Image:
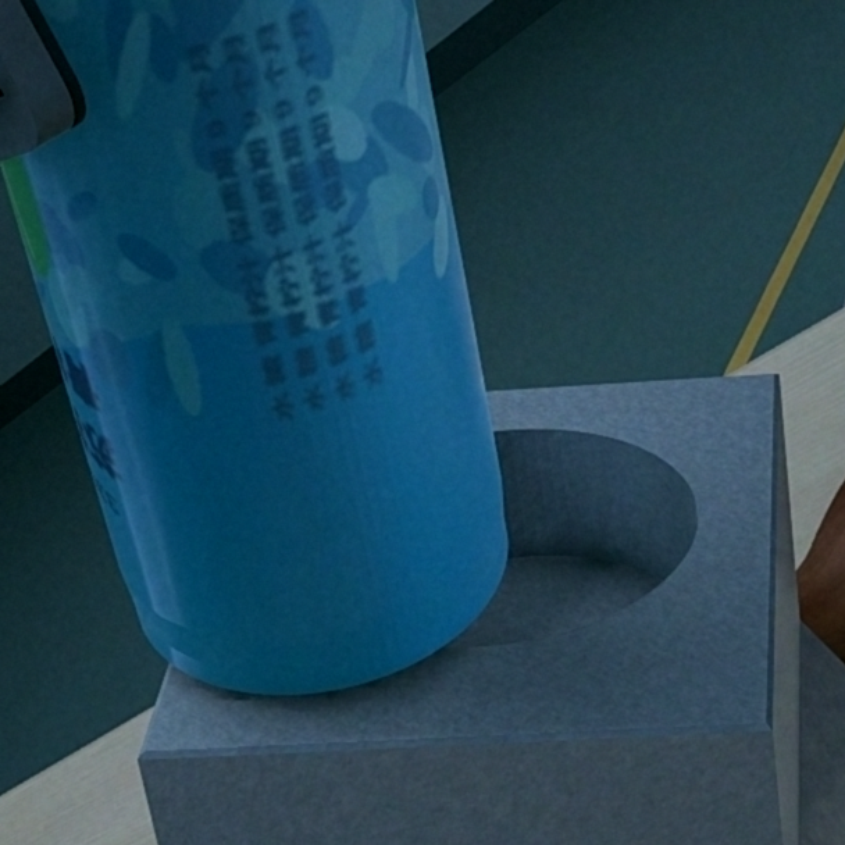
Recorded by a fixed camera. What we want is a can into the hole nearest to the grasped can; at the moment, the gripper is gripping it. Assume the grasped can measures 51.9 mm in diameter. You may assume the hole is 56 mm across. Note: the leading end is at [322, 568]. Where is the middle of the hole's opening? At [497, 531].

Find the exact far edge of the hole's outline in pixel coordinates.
[476, 433]
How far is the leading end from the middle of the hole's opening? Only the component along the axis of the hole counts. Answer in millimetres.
5.0 mm
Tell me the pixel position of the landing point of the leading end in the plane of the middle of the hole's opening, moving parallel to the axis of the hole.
[327, 598]
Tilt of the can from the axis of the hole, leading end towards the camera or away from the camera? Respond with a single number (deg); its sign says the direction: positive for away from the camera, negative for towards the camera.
6.8
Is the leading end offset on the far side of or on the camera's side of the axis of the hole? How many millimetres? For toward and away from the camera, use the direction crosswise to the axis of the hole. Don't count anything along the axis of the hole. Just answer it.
camera's side, 9.8 mm
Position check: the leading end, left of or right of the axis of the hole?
left
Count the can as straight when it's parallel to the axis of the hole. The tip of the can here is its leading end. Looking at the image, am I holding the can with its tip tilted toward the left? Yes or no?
No
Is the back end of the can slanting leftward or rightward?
It slants leftward.
